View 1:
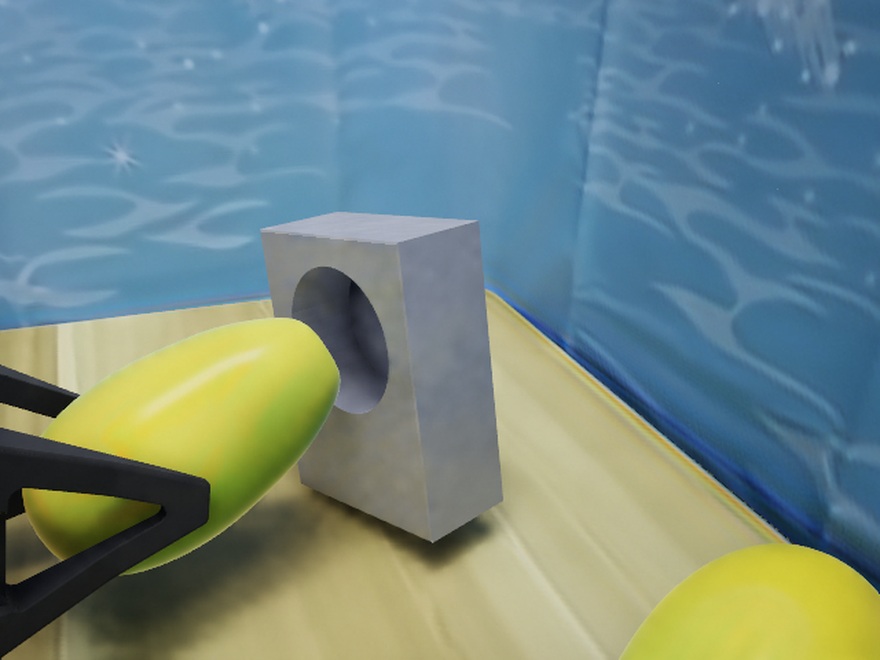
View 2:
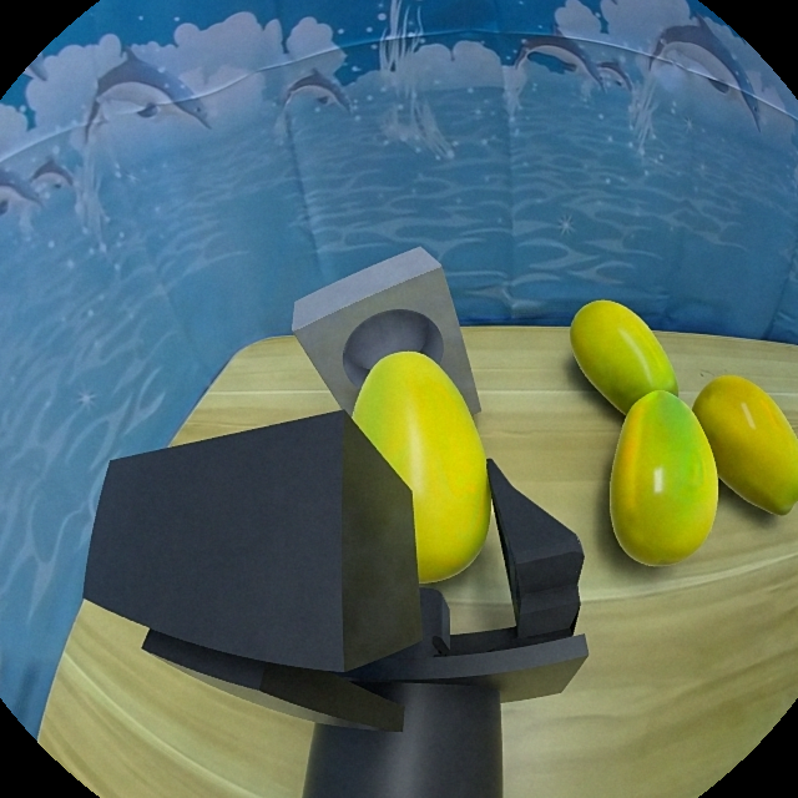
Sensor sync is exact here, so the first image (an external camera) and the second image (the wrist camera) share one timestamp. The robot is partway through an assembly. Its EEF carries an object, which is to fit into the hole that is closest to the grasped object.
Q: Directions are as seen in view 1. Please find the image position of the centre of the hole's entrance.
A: x=337, y=341

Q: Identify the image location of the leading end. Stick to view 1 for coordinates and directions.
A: x=321, y=350

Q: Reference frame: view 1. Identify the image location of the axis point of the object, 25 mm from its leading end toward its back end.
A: x=264, y=387

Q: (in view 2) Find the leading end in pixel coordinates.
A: x=403, y=364

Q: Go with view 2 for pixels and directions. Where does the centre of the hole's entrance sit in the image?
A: x=394, y=356

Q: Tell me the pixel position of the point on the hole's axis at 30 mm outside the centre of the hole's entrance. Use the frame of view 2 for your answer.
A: x=406, y=387

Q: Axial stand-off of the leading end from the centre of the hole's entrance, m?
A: 0.010 m

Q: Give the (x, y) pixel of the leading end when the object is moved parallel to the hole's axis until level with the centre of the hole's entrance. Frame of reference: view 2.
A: x=399, y=355

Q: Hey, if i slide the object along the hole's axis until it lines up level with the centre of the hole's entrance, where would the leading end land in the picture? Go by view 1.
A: x=342, y=343

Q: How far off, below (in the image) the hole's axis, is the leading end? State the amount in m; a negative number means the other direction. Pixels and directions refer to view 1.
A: 0.001

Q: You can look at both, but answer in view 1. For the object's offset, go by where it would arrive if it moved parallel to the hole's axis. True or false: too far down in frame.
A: True

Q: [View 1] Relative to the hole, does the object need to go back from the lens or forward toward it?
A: Back from the lens, 2 mm.

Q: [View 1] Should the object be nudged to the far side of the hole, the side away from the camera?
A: Yes

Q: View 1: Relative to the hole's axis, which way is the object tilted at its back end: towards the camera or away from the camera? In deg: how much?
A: 20° away

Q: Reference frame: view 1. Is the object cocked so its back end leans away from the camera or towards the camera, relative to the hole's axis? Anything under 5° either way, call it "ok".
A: Away
